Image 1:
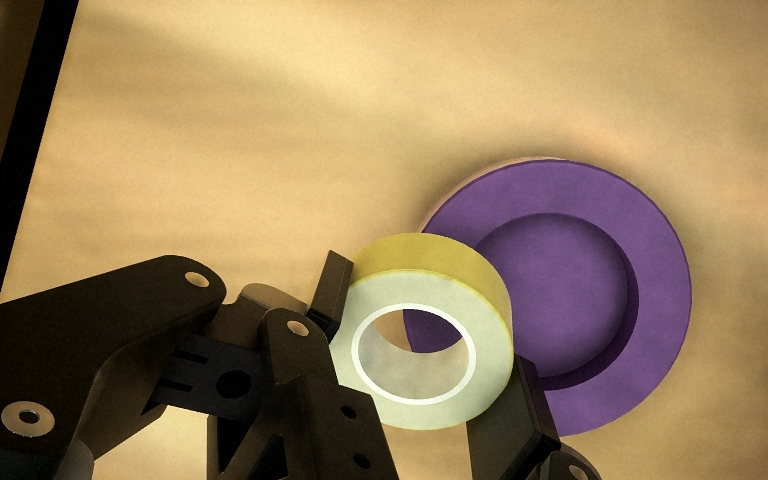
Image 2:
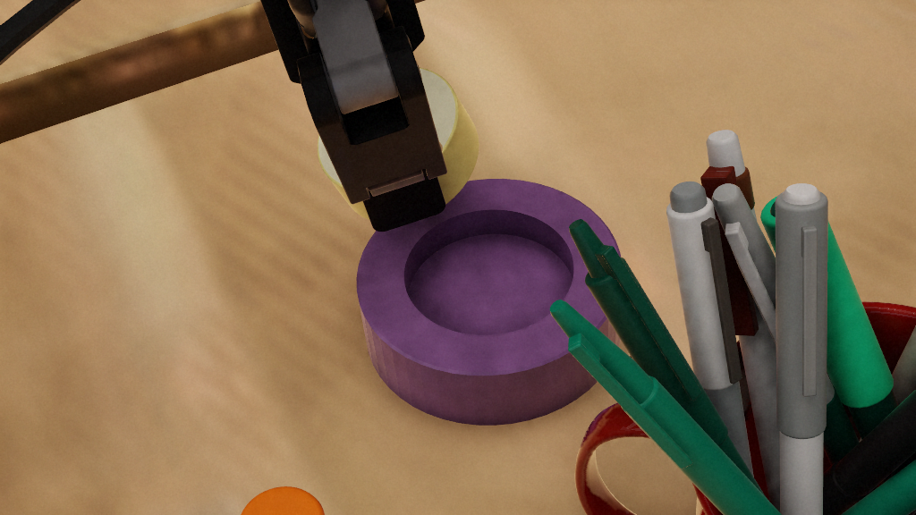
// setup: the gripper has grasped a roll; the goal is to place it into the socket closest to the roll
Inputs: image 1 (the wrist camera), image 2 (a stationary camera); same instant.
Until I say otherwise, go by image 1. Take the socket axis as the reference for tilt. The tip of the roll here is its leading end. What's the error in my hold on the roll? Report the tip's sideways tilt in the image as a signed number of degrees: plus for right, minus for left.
4.6°

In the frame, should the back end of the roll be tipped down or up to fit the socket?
up

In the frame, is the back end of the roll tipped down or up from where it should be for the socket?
down

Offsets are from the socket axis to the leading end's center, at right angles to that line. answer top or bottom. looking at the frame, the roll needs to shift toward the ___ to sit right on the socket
bottom

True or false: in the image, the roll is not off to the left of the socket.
False

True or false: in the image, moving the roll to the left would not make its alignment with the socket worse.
False
